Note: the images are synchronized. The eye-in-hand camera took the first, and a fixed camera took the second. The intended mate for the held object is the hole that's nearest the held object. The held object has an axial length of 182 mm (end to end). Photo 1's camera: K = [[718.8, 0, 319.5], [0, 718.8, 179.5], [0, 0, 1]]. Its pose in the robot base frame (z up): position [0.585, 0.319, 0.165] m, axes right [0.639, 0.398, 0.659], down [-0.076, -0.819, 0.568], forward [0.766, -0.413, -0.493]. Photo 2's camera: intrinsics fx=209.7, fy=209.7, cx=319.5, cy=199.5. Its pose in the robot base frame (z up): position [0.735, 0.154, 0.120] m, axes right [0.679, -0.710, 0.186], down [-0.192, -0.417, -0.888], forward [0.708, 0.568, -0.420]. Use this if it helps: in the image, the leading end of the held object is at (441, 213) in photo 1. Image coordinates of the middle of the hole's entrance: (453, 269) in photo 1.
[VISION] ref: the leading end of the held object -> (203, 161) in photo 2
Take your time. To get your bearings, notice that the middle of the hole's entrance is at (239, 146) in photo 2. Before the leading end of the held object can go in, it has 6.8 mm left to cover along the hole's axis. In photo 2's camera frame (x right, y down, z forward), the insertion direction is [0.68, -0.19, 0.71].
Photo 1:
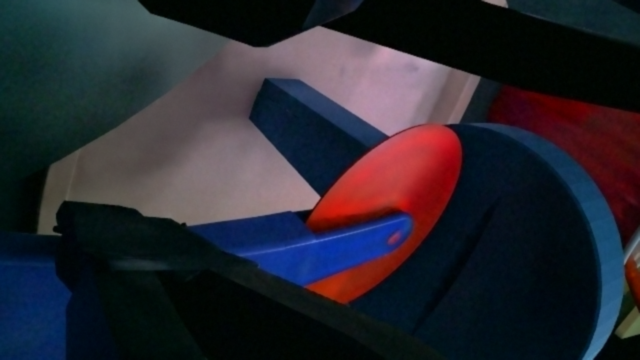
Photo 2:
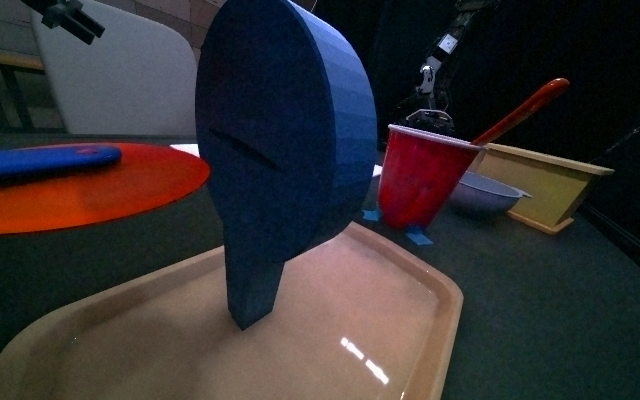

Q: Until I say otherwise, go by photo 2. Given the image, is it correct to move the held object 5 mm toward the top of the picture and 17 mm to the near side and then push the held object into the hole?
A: Not yet. Tilt the held object's tail end 3° toward the top of the picture, pivoting on its leading end. Then make that move, and slide it straight in.
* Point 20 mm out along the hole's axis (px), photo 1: (417, 281)
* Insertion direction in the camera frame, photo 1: [0.64, -0.08, 0.77]
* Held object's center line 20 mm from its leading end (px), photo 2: (138, 168)
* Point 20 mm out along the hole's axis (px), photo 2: (173, 147)
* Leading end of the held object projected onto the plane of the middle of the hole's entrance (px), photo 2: (221, 160)
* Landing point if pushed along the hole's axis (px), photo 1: (452, 210)
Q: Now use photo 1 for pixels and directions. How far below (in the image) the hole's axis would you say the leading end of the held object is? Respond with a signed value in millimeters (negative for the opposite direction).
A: -17
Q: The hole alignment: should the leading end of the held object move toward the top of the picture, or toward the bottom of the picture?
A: Down
